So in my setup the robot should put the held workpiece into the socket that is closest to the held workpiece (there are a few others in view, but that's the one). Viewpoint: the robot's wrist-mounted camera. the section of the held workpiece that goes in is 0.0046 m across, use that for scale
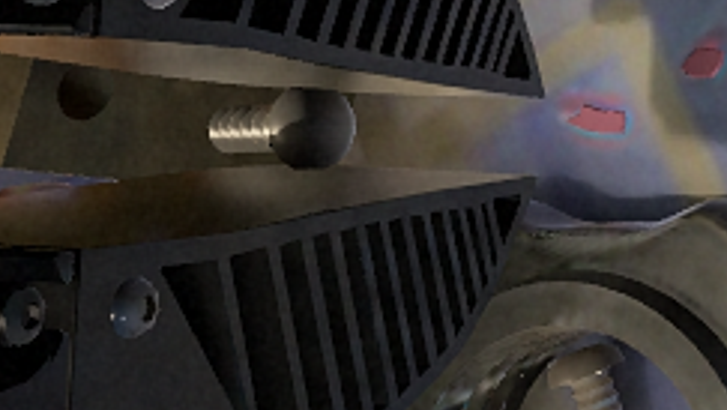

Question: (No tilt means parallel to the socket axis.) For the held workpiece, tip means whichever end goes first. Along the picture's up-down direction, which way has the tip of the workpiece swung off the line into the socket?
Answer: Downward
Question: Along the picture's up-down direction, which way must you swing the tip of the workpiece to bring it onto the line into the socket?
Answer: Upward
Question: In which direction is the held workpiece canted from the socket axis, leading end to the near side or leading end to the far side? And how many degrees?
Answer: 11.7° to the far side
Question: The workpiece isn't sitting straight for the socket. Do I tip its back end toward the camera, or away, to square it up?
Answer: Away
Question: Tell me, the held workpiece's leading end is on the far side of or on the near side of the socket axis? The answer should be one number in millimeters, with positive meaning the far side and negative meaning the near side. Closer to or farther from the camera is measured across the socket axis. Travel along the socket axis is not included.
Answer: -1
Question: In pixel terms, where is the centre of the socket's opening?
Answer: (85, 90)
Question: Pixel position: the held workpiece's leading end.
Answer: (217, 129)
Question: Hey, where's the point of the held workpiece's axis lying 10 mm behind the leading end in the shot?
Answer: (284, 127)
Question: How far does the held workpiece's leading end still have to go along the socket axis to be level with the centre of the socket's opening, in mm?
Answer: 19 mm
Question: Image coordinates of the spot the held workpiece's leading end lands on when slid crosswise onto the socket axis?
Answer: (224, 133)
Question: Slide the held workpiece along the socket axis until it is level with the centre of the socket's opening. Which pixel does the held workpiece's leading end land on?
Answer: (79, 86)
